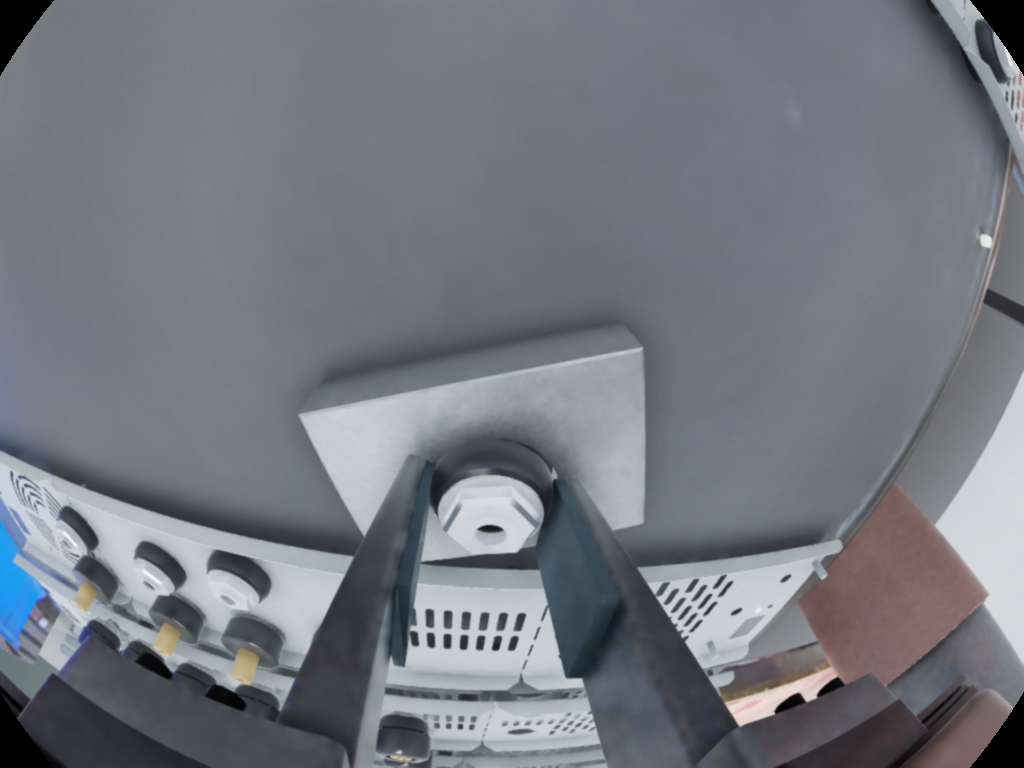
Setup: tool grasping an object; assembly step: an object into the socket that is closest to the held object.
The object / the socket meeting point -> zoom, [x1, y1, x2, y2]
[430, 370, 650, 590]
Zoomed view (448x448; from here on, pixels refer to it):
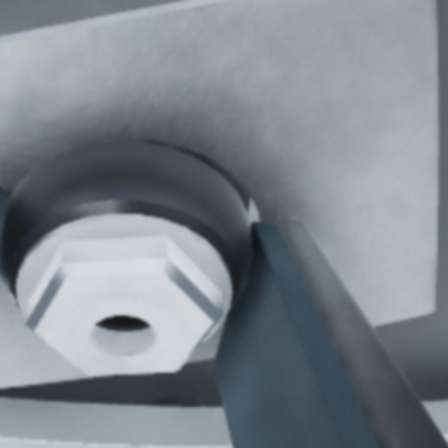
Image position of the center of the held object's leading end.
(125, 240)
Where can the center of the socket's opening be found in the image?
(129, 246)
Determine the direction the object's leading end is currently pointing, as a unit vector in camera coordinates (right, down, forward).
[-0.02, -0.49, 0.87]
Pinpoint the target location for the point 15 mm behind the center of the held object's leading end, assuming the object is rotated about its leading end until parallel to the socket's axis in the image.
(128, 333)
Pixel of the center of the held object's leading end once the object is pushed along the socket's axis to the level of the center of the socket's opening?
(124, 218)
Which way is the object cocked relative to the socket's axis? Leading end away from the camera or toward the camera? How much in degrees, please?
Toward, 1 degree
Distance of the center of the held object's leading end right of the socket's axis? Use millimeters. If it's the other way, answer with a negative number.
-1
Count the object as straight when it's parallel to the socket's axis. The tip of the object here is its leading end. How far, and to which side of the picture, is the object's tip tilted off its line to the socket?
2° to the right
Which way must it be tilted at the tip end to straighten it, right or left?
left
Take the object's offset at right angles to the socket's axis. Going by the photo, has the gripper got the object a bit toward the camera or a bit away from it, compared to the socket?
A bit toward the camera, 5 mm.
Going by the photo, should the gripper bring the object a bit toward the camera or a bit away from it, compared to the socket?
A bit away from the camera, 5 mm.
